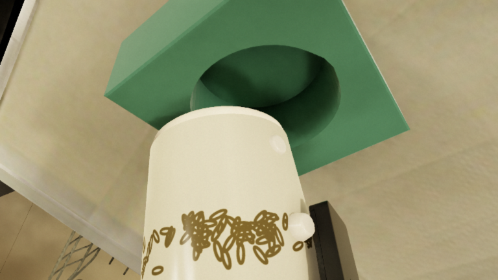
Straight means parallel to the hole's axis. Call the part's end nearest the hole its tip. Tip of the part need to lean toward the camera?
No

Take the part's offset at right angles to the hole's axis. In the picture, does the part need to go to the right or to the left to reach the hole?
It needs to go to the right.

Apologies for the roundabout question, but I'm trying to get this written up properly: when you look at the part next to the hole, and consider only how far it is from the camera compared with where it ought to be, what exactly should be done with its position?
Move it closer to the camera

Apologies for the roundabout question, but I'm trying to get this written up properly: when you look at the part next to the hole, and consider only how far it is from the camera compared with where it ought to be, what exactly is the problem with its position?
It's too far from the camera

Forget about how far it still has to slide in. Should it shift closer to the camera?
Yes

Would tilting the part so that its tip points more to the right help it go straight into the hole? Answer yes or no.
yes

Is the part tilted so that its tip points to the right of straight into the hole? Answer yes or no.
no

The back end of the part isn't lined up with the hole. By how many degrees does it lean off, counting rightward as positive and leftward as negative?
+4°
